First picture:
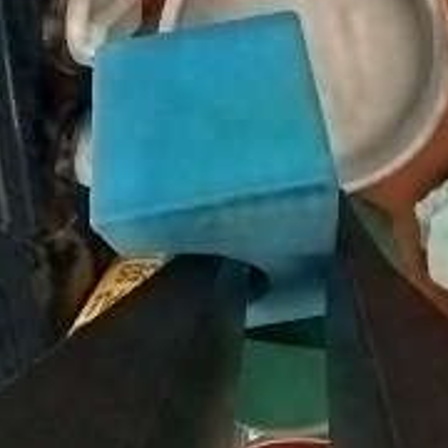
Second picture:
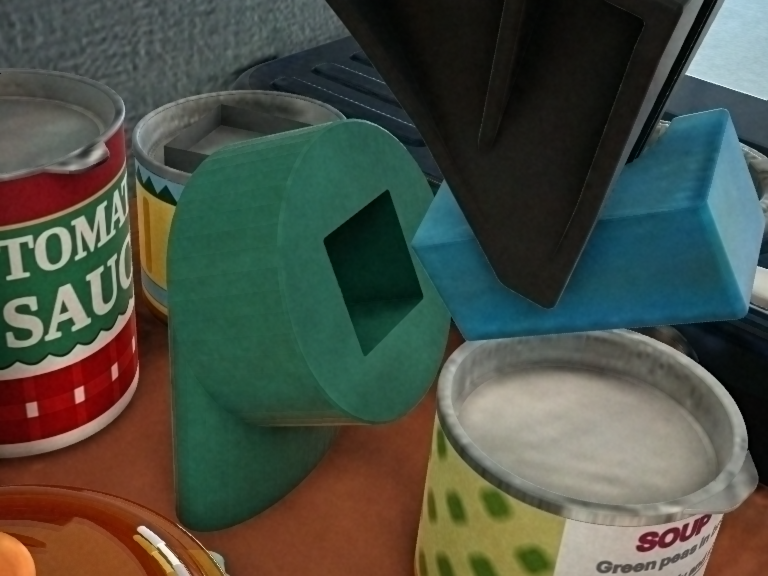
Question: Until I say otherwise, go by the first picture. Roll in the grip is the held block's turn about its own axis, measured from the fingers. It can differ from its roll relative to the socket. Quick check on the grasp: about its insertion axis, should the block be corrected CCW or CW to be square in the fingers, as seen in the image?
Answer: CW
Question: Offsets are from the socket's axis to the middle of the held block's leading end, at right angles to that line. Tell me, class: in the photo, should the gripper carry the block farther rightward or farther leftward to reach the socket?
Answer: It should carry it farther rightward.
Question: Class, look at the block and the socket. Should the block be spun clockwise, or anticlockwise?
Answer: clockwise
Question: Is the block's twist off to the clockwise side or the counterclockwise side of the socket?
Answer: counterclockwise
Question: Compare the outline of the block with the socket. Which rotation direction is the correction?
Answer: Clockwise
